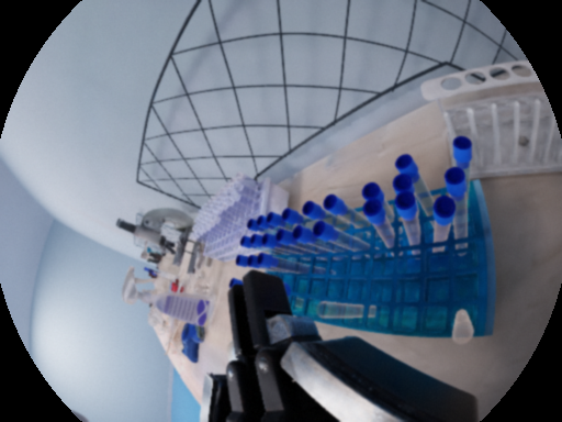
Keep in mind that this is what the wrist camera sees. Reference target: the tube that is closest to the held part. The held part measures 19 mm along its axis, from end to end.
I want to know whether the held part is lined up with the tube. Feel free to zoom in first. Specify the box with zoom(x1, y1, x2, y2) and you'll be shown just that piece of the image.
zoom(250, 240, 360, 350)
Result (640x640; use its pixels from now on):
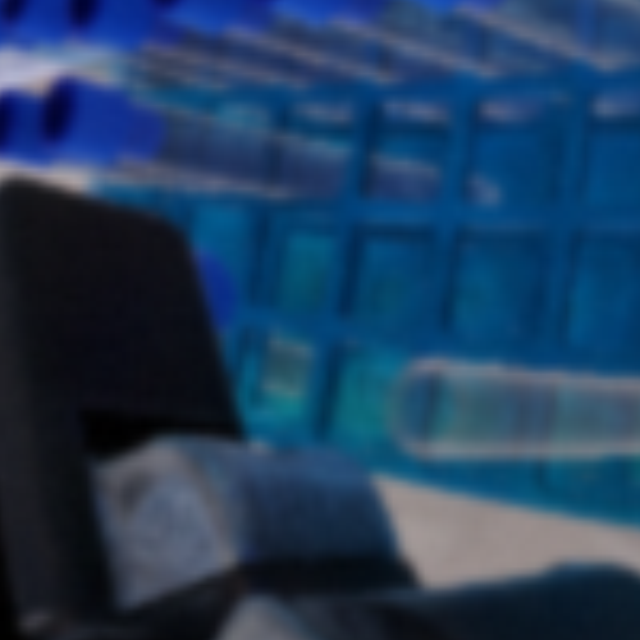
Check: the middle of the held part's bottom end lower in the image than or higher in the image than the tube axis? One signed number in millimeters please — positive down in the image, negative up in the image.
-9.1
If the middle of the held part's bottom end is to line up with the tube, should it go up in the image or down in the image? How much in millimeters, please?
9.1 mm down
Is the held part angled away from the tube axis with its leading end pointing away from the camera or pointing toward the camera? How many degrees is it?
Unclear from this view: somewhere between 14.0° toward and 16.0° away. I'd look again from closer, or from another side.
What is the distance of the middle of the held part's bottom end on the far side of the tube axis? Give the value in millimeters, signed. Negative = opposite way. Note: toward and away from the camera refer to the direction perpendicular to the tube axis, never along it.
+3.2
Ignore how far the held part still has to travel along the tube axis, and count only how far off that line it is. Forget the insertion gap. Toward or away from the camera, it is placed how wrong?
Too far away from the camera
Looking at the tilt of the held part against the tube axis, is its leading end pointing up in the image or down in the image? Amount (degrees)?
Hard to tell from this view: probably between 23.0° up and 7.0° down. I'd look again from closer, or from another side.
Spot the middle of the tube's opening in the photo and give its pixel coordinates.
(421, 407)
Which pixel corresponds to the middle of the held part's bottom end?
(201, 295)
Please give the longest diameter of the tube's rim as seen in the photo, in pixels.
81
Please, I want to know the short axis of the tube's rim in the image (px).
67
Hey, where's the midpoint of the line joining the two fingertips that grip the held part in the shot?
(23, 255)
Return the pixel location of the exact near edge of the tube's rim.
(455, 411)
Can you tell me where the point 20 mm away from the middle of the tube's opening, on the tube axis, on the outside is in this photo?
(308, 397)
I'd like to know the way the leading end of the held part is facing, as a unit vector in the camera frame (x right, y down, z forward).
[0.67, 0.22, 0.71]
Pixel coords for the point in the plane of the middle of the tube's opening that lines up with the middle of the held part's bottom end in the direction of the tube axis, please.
(411, 331)
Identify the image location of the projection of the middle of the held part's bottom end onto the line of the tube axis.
(207, 386)
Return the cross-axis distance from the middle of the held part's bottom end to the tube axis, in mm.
9.7
